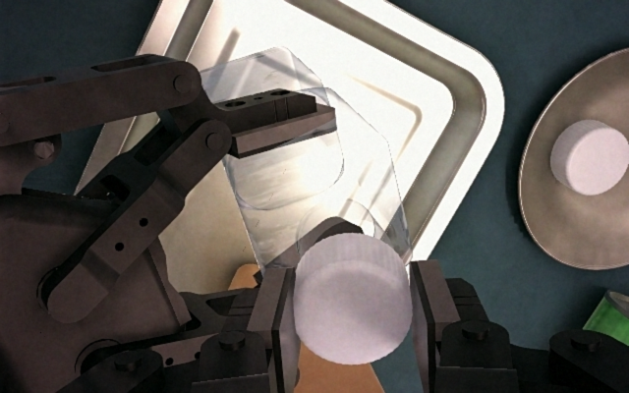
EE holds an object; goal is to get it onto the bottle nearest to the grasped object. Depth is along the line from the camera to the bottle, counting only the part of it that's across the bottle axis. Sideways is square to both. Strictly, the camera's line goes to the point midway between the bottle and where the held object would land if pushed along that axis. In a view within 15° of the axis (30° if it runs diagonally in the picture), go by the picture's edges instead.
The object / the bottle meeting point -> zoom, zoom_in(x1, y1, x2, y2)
zoom_in(180, 80, 470, 370)
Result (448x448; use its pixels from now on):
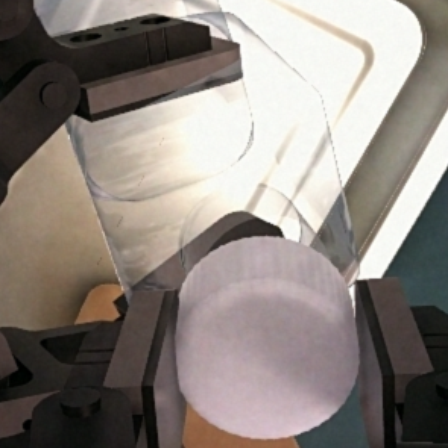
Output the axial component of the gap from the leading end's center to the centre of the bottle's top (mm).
27 mm
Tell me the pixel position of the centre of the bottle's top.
[240, 240]
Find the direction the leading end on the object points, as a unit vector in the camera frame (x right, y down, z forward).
[0.04, -0.39, 0.92]
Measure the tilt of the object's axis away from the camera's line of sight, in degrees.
30°
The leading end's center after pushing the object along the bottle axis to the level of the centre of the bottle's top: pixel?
[224, 244]
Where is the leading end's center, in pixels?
[264, 314]
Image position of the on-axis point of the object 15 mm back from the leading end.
[265, 363]
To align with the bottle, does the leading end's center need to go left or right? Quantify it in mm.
Right, 3 mm
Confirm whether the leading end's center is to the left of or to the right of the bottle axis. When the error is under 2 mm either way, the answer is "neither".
Left
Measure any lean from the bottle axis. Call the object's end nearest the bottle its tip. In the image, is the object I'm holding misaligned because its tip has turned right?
Yes
